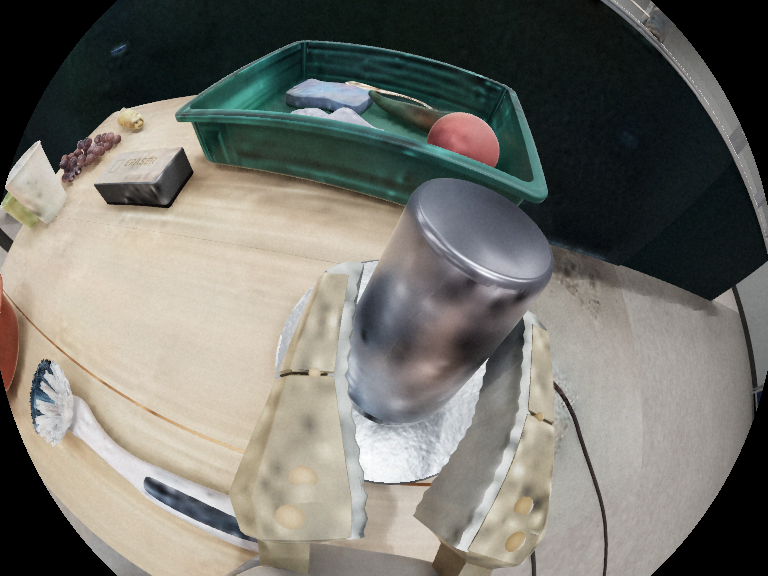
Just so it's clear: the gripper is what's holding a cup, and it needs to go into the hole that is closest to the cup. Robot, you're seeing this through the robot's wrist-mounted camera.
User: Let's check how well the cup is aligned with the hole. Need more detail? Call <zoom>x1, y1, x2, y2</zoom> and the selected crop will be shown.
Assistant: <zoom>230, 160, 580, 510</zoom>
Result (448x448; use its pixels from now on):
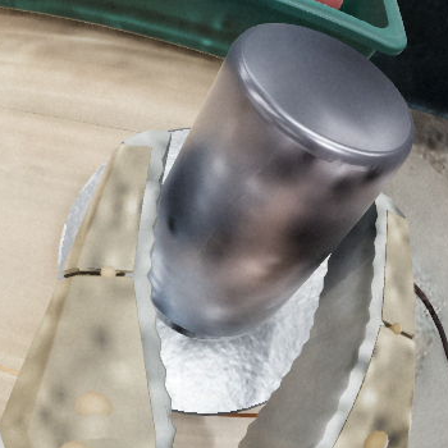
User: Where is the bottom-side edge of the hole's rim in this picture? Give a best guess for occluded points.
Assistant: [216, 341]
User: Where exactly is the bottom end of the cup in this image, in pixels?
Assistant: [217, 256]
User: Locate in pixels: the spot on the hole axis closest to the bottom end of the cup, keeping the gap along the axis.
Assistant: [218, 258]
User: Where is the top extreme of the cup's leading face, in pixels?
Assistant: [212, 187]
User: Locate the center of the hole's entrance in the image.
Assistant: [215, 261]
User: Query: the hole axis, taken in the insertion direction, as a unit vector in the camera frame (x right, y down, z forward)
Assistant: [-0.15, 0.43, 0.89]
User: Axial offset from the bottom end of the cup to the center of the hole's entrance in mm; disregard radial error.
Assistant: Hard to tell from nearly end-on: roughly 0 to 12 mm. A look from the side would settle it.
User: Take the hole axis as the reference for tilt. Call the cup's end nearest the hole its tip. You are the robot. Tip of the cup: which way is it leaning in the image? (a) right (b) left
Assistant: b
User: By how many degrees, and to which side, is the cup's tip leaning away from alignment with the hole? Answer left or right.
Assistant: 4.1 degrees, left
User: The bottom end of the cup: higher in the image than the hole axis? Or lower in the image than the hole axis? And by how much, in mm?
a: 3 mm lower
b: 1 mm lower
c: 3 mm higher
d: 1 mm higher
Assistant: d
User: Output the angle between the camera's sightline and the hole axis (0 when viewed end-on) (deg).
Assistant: 14.8°
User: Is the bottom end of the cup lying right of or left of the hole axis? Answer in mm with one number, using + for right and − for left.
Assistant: -1
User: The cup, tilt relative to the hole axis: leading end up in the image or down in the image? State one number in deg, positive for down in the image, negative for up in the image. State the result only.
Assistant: +11.8
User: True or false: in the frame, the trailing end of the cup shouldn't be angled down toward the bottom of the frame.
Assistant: False
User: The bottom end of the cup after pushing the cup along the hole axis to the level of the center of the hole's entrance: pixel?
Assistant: [214, 259]
